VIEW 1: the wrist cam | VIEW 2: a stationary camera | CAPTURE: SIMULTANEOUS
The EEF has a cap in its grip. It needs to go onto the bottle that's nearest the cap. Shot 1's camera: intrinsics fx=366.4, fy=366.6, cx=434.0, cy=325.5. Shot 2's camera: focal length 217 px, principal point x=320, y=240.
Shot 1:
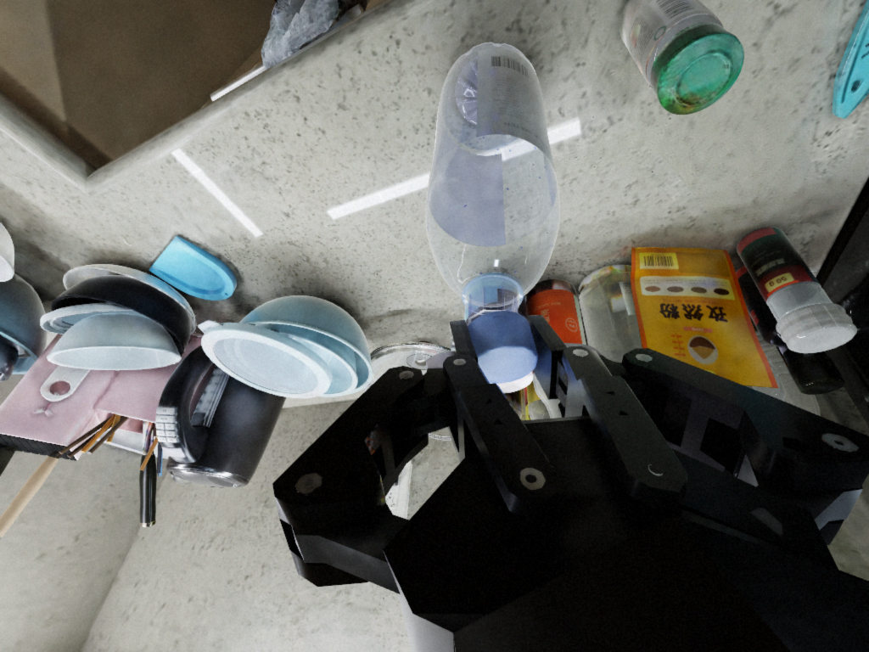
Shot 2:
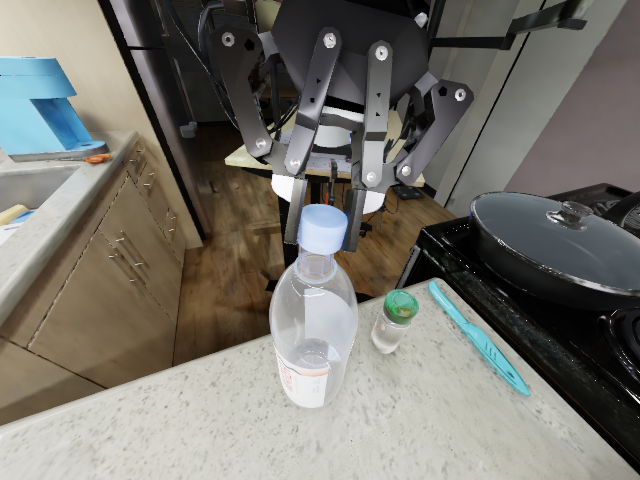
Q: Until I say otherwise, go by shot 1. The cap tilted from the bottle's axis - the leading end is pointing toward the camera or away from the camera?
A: Away

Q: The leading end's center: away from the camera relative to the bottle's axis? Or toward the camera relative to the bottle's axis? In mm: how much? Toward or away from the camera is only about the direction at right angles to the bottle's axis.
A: Toward, 2 mm

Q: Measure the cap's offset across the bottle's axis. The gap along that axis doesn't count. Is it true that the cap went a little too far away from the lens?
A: No

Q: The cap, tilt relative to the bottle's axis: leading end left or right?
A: Left

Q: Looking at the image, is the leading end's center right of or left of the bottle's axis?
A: Right

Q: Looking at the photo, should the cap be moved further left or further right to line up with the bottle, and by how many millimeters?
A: Further left, 2 mm
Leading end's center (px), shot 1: x=496, y=332
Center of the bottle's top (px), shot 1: x=492, y=324
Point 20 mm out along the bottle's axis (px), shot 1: x=493, y=361
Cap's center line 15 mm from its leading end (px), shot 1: x=502, y=359
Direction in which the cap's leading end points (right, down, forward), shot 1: [-0.06, -0.76, 0.65]
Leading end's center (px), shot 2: x=319, y=239
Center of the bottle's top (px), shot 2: x=316, y=248
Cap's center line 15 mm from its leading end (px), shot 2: x=323, y=219
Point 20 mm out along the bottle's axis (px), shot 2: x=317, y=223
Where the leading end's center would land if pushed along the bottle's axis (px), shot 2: x=318, y=246
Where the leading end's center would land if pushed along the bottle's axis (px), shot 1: x=496, y=322

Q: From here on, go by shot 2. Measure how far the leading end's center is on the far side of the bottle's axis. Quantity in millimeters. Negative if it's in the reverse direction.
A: 2

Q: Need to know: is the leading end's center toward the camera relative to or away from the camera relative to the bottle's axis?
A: Away
